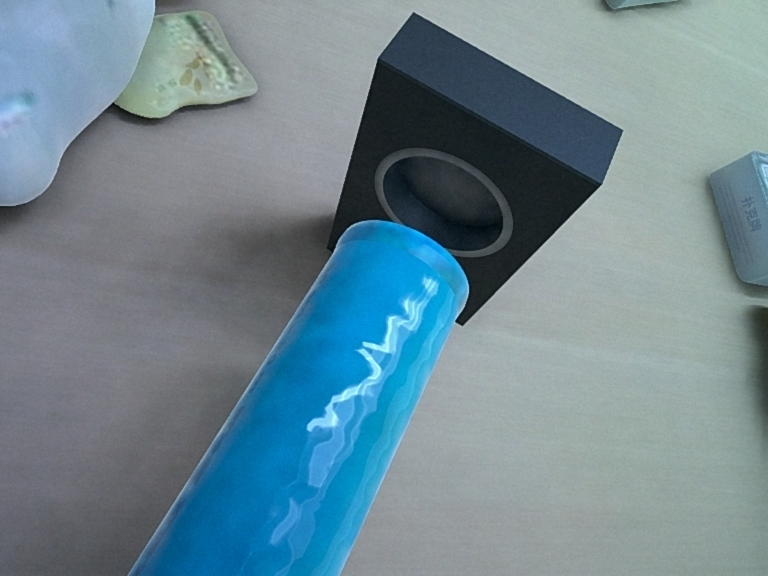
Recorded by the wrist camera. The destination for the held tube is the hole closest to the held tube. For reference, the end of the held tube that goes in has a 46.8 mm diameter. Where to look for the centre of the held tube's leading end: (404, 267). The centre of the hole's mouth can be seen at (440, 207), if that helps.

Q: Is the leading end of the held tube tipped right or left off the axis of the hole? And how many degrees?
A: Left, 1°
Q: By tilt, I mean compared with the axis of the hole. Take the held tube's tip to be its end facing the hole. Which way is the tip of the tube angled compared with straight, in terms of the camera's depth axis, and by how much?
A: Away from the camera, 2°
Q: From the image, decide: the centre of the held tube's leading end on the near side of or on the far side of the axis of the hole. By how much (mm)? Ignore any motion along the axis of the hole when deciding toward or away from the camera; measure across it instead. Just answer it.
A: Near side, 7.3 mm
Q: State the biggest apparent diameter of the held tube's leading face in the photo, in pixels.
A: 139 px
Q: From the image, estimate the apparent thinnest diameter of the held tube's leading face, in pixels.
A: 75 px
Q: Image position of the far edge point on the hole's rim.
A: (422, 238)
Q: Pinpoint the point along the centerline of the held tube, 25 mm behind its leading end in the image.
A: (372, 326)
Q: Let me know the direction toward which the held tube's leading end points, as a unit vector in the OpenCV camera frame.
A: [0.42, -0.76, 0.50]
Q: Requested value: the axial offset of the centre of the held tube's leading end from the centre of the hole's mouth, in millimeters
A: 34.6 mm
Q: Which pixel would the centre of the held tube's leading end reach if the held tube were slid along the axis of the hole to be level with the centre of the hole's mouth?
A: (445, 195)
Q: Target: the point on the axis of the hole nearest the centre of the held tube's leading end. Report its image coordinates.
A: (400, 277)
